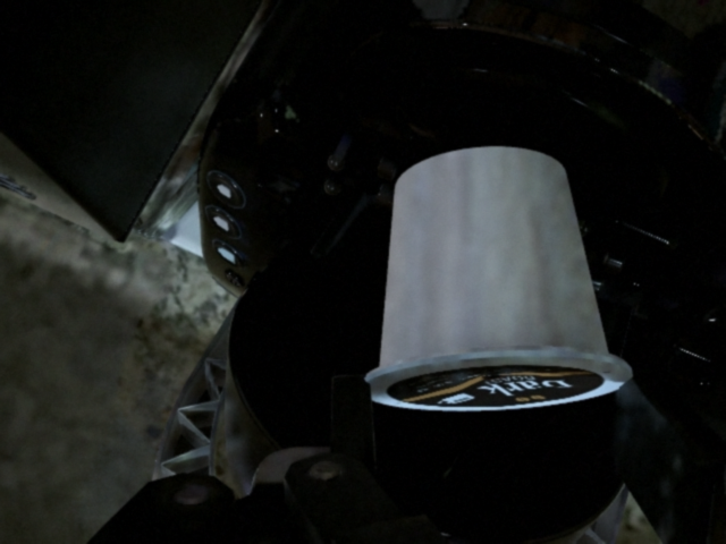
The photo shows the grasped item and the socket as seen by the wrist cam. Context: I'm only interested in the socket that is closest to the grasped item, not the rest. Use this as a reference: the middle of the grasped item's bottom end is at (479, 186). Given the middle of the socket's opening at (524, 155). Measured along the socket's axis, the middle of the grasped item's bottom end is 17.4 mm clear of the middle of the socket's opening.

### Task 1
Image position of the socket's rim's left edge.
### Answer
(431, 116)
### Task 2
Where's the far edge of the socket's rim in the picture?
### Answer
(506, 191)
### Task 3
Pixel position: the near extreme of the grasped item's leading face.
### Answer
(492, 146)
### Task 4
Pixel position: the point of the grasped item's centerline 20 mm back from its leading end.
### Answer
(486, 275)
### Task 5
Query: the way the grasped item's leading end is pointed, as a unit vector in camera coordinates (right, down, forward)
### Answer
[-0.02, -0.95, 0.32]
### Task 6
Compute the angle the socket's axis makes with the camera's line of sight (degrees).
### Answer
64.8
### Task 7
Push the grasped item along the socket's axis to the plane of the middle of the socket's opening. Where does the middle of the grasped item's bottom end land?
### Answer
(510, 117)
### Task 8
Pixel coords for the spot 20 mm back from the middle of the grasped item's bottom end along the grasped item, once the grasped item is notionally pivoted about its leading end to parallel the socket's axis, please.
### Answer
(441, 269)
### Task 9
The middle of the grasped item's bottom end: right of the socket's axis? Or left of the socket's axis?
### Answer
Left
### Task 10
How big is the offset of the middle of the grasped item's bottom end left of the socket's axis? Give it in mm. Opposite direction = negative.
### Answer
6.2
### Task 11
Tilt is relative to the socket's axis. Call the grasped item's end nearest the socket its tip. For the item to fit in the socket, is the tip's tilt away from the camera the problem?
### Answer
Yes
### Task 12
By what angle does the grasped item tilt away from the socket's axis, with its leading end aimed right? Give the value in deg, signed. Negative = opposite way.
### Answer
-26.0
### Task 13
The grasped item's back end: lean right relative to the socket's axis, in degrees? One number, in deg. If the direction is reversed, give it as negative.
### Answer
26.0
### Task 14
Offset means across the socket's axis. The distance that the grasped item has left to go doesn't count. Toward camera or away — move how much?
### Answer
14.9 mm away from the camera.
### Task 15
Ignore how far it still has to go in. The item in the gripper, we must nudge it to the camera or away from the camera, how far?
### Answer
Away from the camera, 14.9 mm.
